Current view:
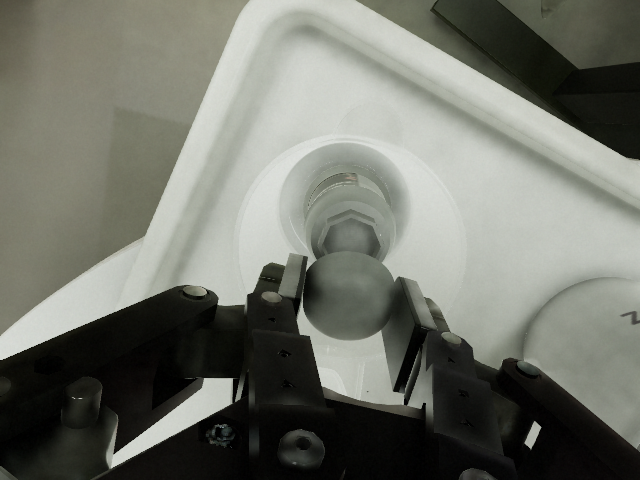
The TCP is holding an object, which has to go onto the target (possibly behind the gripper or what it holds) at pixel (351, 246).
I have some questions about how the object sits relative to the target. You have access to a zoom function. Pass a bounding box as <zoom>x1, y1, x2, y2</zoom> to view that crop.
<zoom>240, 150, 460, 370</zoom>
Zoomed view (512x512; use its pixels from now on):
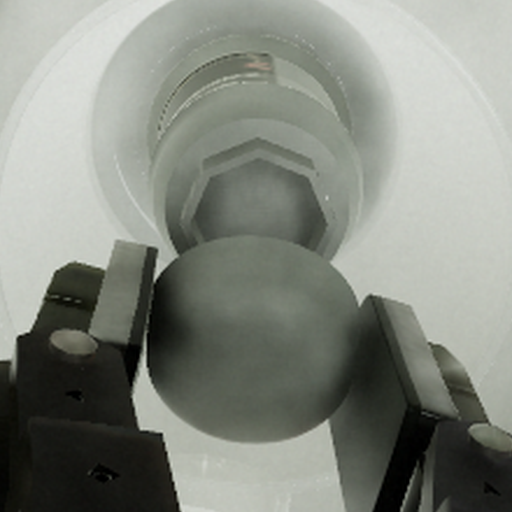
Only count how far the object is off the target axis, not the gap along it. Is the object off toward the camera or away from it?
away
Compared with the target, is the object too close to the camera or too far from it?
Too far
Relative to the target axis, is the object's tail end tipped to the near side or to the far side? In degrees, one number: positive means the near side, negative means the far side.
-18
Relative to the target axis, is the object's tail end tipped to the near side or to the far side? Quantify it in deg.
Far side, 18°
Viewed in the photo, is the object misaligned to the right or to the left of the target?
Left
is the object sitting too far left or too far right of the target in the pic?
too far left
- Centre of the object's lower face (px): (252, 323)
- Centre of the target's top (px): (258, 225)
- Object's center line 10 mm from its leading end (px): (248, 370)
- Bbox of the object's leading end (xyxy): [145, 236, 361, 401]
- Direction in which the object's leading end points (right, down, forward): [0.10, -0.57, 0.82]
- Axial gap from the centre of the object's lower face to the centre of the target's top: 21.7 mm
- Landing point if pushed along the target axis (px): (249, 273)
